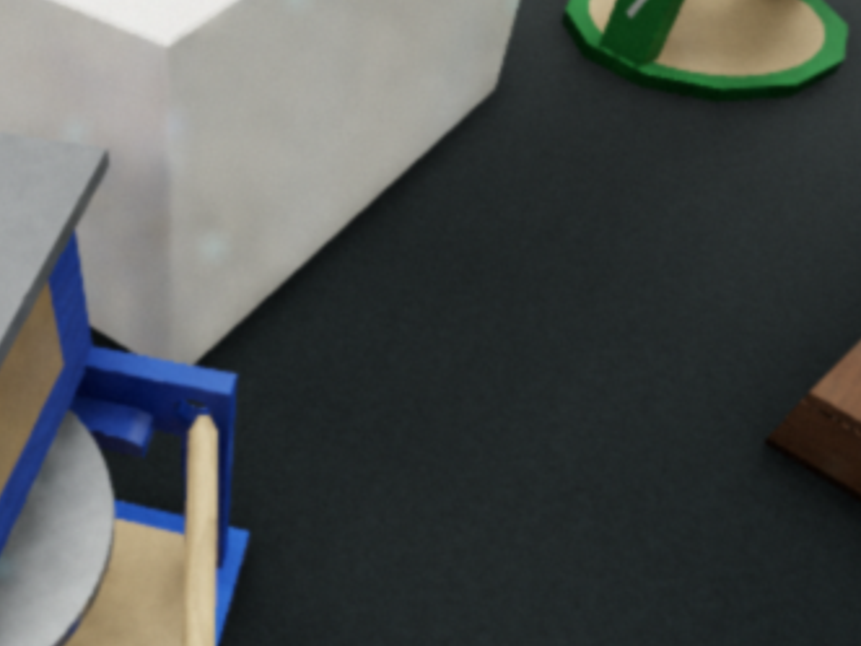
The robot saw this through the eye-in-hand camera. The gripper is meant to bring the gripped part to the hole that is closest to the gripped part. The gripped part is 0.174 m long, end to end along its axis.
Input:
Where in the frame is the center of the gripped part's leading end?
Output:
(203, 417)
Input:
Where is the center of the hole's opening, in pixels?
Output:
(192, 413)
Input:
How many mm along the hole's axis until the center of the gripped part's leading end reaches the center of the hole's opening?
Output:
2.3 mm
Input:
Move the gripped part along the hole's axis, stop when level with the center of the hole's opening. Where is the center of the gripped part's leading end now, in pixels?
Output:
(205, 411)
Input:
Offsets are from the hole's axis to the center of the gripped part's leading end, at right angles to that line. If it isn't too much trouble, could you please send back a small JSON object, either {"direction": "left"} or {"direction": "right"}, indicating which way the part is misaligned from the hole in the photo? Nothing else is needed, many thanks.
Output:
{"direction": "right"}
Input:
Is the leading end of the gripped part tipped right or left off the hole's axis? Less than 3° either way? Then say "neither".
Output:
left
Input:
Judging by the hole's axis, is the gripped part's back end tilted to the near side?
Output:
no
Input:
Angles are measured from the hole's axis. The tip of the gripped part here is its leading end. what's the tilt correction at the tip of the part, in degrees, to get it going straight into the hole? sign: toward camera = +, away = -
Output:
-4.1°
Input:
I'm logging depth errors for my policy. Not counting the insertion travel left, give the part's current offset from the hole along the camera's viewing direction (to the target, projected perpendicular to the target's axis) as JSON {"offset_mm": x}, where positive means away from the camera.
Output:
{"offset_mm": -3.2}
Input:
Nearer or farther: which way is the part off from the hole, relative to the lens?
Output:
Nearer
